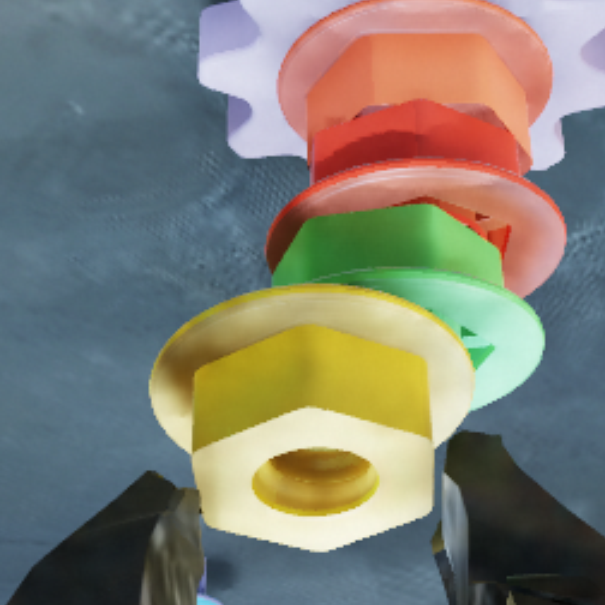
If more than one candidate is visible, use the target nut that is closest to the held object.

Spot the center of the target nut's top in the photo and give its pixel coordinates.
(390, 362)
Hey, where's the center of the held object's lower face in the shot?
(313, 382)
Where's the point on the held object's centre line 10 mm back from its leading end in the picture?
(315, 461)
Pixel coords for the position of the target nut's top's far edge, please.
(389, 429)
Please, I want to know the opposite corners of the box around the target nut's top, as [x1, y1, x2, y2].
[234, 282, 545, 428]
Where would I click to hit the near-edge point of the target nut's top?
(391, 281)
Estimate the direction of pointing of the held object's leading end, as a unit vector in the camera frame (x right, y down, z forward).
[-0.07, -0.74, 0.67]
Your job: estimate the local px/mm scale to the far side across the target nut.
4.2
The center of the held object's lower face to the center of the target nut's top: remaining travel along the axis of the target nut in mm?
4.1 mm
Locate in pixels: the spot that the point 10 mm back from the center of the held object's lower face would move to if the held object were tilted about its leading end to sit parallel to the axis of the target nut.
(315, 469)
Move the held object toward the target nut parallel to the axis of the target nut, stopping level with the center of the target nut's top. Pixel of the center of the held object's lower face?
(313, 348)
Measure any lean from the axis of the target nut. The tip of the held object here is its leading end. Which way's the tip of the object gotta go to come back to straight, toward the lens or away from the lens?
Toward
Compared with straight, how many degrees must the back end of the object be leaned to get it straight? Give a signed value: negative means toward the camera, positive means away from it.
+9.1°
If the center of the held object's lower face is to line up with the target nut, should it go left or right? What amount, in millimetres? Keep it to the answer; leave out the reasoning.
right, 8.4 mm
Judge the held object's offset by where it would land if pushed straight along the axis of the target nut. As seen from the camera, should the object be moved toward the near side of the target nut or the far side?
far
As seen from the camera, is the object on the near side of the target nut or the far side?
near
